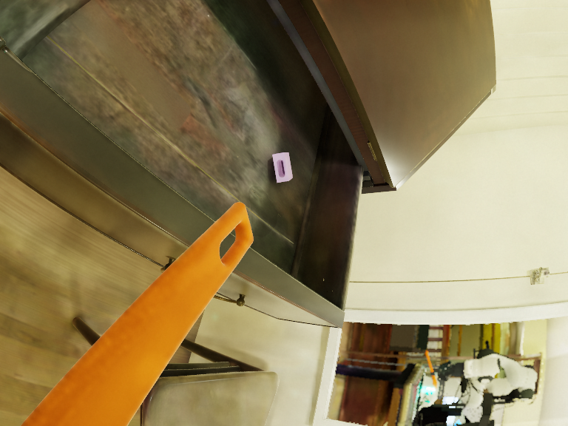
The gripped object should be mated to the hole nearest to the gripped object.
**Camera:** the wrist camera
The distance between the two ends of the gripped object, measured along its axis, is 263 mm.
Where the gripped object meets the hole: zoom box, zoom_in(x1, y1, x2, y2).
zoom_in(180, 110, 400, 330)
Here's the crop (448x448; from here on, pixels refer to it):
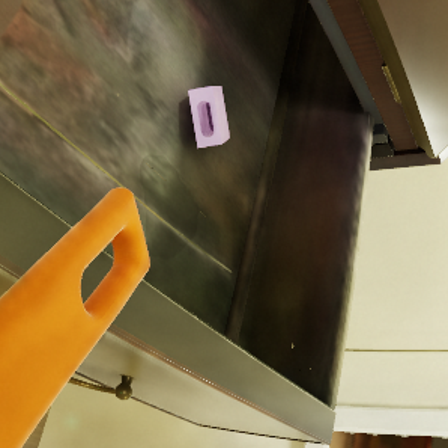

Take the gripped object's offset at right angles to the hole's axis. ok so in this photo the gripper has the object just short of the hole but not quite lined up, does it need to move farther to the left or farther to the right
farther to the left

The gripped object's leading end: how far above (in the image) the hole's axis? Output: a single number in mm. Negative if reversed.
-13.3

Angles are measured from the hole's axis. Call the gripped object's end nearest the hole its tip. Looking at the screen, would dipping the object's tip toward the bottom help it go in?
Yes

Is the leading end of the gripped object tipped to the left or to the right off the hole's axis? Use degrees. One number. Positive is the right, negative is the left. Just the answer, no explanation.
+4

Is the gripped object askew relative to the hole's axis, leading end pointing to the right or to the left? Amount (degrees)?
right, 4°

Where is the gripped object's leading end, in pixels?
(132, 228)

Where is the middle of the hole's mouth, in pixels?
(205, 119)

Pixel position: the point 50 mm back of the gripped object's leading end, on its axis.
(33, 350)

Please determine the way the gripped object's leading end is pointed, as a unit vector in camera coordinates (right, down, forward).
[0.20, -0.36, 0.91]

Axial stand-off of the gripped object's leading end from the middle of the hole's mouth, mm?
Hard to tell when looking along the axis: about 195 to 231 mm. A side view would settle it.

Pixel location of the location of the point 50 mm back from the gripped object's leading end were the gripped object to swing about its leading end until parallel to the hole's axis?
(48, 305)

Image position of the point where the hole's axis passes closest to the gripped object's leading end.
(74, 169)

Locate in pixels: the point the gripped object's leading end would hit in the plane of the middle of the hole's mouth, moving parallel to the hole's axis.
(228, 141)
